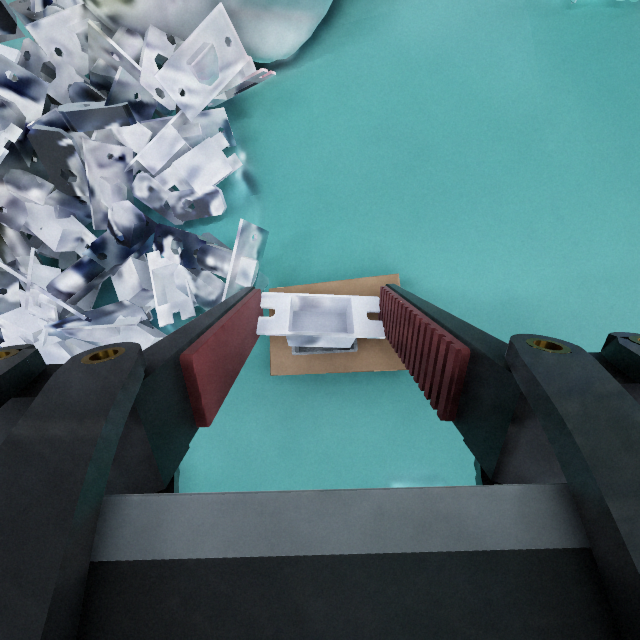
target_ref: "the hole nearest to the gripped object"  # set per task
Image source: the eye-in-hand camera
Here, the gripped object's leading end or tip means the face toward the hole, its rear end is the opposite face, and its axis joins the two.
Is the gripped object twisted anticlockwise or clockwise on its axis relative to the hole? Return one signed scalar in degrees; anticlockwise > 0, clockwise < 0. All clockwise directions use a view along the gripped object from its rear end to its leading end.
-1
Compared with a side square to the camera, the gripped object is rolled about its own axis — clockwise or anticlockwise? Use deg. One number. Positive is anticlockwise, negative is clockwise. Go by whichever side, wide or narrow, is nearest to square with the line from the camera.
6
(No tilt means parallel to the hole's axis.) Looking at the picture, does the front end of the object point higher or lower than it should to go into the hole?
lower
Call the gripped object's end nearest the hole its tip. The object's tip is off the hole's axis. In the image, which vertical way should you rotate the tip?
Up
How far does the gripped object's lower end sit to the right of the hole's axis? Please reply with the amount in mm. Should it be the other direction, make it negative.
0.0
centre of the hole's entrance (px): (322,329)
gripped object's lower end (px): (319,328)
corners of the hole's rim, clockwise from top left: (293,311), (350,305), (354,349), (294,352)
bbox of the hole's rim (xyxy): [293, 305, 354, 352]
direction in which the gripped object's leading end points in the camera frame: [-0.07, 0.55, 0.84]
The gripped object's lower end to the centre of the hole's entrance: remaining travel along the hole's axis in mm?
Can't tell exactly when looking along the axis: about 6 to 21 mm. A side view would settle it.
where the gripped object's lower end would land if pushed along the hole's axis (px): (322,330)
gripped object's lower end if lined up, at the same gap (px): (319,327)
